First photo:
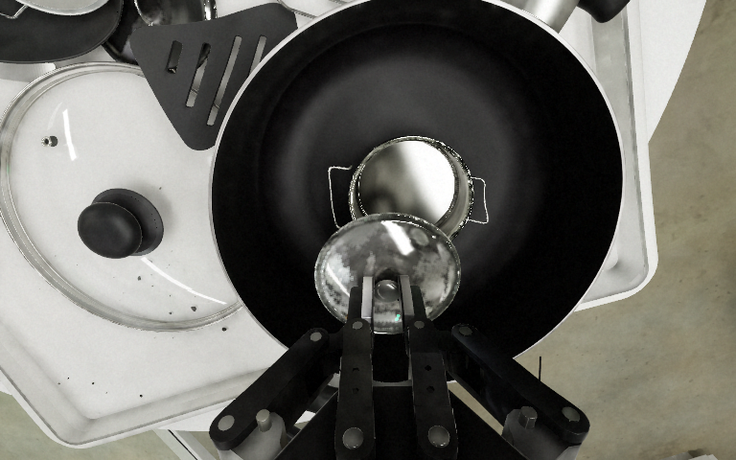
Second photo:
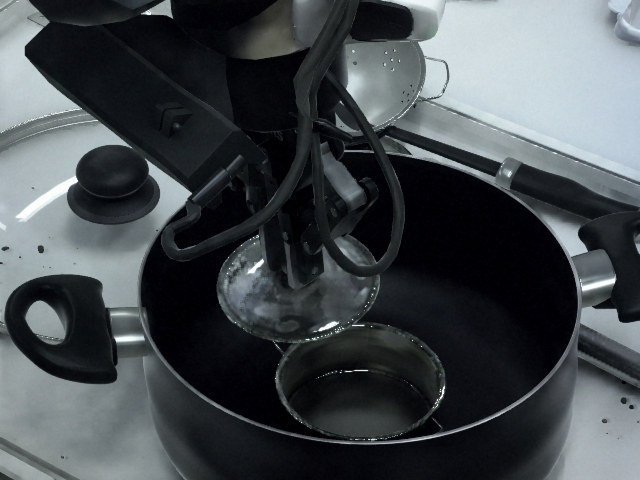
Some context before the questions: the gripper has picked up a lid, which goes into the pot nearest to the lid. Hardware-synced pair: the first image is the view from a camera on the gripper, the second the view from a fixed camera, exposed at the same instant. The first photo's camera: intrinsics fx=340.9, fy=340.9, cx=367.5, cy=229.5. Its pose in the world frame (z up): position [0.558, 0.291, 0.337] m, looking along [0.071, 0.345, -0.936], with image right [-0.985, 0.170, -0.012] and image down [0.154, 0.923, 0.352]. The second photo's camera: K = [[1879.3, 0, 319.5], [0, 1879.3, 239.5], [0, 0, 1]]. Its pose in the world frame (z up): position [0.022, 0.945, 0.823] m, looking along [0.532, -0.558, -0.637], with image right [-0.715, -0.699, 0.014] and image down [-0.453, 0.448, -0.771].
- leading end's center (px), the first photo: [387, 277]
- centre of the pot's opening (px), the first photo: [414, 229]
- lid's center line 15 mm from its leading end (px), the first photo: [388, 292]
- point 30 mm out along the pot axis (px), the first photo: [420, 250]
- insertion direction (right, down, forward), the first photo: [0.01, -0.35, 0.94]
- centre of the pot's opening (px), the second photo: [359, 285]
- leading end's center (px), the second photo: [298, 283]
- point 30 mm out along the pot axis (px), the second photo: [360, 243]
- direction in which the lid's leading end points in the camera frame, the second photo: [0.06, 0.72, 0.69]
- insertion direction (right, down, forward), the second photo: [-0.01, 0.77, 0.64]
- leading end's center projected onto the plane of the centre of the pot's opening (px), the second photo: [298, 290]
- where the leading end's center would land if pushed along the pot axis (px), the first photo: [387, 274]

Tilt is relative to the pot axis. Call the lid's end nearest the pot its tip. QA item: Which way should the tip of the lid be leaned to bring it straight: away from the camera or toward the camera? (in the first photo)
The tip should be leaned 6° away from the camera.

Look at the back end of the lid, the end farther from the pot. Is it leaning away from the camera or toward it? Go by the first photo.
Away

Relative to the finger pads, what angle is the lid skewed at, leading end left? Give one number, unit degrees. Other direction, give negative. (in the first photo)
1

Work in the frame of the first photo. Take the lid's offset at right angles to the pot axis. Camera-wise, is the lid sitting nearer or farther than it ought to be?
farther

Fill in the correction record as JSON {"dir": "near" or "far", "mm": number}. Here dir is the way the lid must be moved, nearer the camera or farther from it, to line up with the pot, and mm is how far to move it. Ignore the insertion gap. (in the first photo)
{"dir": "near", "mm": 26}

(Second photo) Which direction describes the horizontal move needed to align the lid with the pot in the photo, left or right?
Right
